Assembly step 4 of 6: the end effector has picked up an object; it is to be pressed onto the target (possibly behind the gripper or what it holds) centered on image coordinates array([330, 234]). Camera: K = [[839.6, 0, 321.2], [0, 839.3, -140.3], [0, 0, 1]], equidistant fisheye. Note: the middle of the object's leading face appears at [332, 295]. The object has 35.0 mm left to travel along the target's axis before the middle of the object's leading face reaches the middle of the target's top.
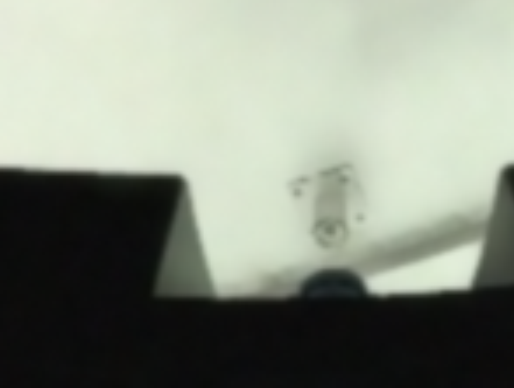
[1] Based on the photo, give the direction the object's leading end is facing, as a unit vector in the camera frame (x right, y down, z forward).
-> [-0.01, -0.14, 0.99]
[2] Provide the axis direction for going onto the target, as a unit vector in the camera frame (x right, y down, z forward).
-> [-0.01, -0.09, 1.00]
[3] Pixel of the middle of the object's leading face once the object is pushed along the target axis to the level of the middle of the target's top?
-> [330, 211]
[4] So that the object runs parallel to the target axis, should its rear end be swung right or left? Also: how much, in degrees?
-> Hard to tell from this view: probably between 19° left and 9° right. I'd look again from closer, or from another side.
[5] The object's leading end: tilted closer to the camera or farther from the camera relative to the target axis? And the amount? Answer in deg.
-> Unclear from this view: somewhere between 15° closer and 12° farther. I'd look again from closer, or from another side.
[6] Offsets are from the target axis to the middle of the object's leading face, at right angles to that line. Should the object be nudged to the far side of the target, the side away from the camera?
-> Yes
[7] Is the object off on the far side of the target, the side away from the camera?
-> No
